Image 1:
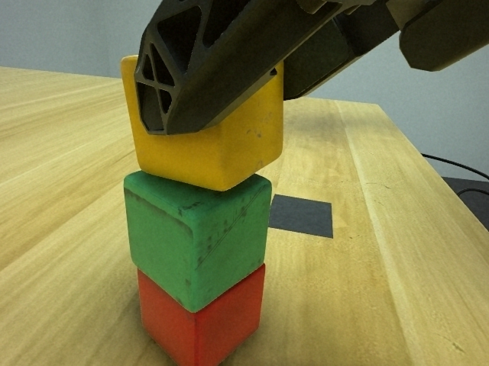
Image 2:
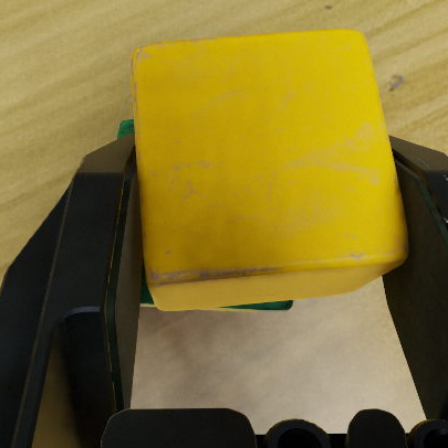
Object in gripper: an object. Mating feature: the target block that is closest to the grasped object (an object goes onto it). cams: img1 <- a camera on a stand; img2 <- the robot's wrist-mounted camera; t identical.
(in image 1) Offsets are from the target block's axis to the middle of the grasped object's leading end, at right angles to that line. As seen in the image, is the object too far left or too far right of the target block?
Too far right
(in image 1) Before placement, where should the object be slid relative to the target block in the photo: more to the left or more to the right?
It should be slid more to the left.
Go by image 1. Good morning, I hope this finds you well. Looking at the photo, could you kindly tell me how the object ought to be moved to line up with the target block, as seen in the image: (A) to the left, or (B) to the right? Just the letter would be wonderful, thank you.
A
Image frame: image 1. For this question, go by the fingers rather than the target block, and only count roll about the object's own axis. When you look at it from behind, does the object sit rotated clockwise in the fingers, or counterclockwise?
counterclockwise
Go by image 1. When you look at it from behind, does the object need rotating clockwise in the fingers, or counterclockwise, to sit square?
clockwise
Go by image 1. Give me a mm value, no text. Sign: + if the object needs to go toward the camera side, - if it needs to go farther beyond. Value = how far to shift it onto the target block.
6
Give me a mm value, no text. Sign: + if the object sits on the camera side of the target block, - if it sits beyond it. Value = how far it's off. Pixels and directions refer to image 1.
-6
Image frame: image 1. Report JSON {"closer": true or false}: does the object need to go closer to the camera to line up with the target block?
{"closer": true}
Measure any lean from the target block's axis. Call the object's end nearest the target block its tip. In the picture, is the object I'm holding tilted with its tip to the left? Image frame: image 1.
No
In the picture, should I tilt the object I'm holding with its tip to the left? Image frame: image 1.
Yes
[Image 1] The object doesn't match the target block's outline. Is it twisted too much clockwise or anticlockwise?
anticlockwise
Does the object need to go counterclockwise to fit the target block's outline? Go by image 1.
No
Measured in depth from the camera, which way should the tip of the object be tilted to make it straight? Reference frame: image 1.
Away from the camera
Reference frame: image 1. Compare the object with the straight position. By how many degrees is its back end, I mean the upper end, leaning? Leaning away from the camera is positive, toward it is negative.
+1.8°
